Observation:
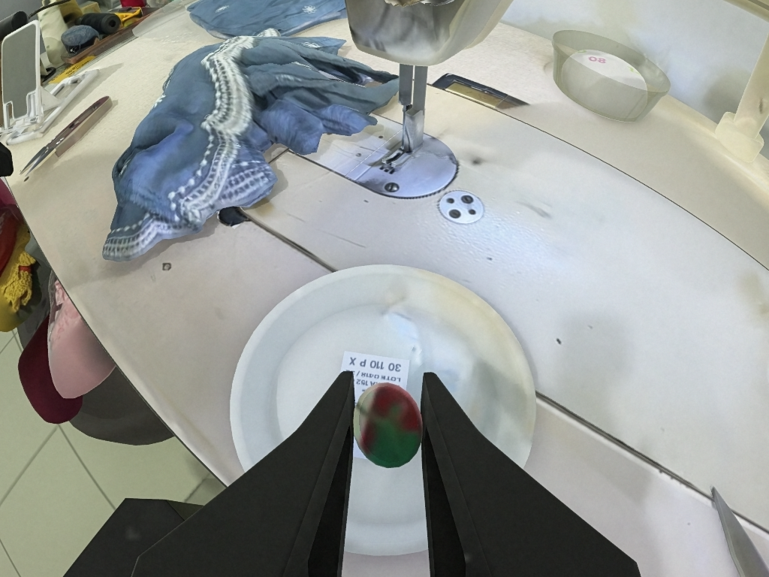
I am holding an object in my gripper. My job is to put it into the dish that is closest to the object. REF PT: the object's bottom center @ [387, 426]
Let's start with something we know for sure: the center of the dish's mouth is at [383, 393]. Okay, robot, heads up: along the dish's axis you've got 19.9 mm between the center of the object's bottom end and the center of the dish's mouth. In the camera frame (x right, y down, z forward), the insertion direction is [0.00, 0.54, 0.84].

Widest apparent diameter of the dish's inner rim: 288 px
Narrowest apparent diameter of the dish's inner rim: 271 px
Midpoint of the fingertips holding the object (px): [388, 388]
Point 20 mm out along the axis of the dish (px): [383, 373]
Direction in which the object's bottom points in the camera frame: [0.01, 0.43, 0.90]
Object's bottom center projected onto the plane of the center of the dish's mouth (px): [386, 439]

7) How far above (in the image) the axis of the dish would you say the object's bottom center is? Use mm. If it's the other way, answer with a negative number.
-16.3

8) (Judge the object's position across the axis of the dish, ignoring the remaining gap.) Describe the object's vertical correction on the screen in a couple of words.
Move it up

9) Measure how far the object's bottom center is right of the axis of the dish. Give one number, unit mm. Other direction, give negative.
1.1

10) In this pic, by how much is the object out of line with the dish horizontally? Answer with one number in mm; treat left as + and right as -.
-1.1 mm

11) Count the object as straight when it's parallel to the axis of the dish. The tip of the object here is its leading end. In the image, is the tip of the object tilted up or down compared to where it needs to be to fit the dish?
up

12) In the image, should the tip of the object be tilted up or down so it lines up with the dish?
down

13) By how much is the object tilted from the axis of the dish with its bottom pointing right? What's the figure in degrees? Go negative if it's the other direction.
1
